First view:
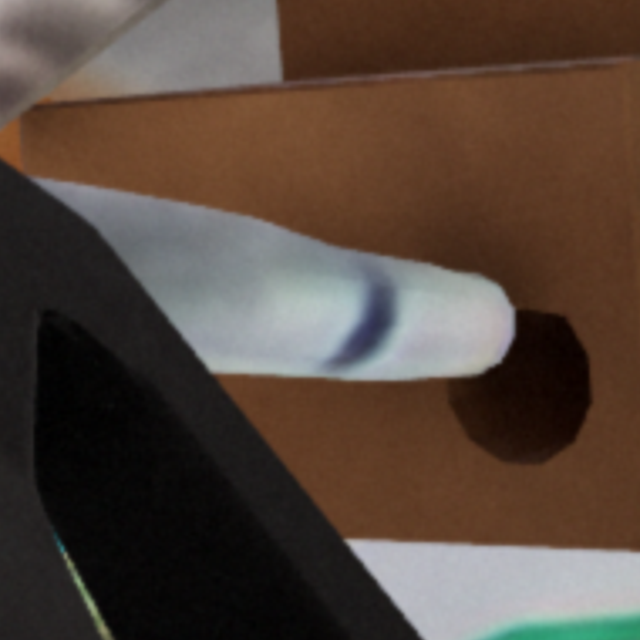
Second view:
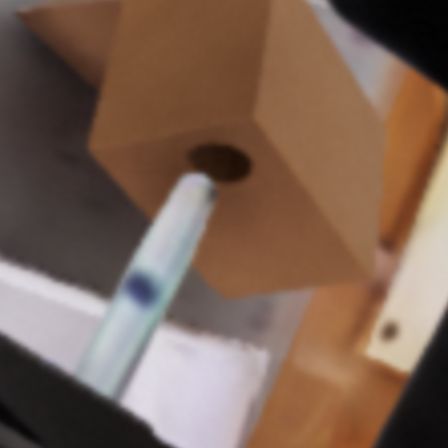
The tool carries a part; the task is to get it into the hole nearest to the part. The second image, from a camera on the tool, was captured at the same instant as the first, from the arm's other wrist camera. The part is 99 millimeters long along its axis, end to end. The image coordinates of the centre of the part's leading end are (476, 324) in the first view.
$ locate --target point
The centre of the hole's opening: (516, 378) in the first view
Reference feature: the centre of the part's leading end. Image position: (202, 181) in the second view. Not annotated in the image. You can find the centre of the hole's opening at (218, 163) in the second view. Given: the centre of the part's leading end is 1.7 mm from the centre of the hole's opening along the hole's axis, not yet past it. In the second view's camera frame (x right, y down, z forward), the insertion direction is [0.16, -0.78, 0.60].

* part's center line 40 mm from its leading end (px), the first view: (200, 292)

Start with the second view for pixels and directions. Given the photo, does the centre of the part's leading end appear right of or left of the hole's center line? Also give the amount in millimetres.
left, 2.2 mm

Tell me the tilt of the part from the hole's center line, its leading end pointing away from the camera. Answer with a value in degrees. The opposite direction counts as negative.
+3

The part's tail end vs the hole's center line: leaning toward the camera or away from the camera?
toward
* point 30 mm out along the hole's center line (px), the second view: (190, 321)

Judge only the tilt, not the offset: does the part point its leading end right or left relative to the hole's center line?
right

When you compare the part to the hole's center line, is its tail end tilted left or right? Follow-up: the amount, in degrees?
left, 13 degrees

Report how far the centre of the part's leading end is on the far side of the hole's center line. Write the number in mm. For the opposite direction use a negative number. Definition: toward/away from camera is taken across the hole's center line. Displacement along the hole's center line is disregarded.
+3.6

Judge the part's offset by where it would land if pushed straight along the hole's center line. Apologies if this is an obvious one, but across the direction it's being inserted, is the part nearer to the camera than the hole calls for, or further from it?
further
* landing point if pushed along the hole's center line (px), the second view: (203, 173)
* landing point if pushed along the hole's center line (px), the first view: (489, 321)
